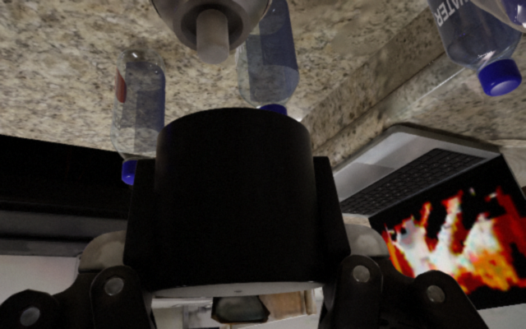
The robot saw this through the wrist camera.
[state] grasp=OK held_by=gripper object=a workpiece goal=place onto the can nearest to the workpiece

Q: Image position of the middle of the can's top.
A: [213, 55]

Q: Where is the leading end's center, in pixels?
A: [234, 145]

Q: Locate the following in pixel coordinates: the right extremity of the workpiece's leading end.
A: [309, 143]

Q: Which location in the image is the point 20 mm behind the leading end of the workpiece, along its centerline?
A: [236, 201]

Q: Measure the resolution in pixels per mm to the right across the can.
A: 2.7

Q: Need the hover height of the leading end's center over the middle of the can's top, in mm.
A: 36.6 mm

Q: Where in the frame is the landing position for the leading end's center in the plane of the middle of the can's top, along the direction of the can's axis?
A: [229, 60]

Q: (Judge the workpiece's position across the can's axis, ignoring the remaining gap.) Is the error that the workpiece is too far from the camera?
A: Yes

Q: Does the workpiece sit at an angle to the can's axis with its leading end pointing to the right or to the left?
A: right

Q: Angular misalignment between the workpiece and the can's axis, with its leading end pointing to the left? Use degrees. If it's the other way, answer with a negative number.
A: -2

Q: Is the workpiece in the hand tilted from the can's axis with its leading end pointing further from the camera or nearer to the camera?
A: nearer

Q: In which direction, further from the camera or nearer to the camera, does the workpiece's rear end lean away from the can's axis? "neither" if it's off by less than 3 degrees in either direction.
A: further

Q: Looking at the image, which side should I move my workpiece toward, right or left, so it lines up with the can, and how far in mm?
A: Left, 5.8 mm
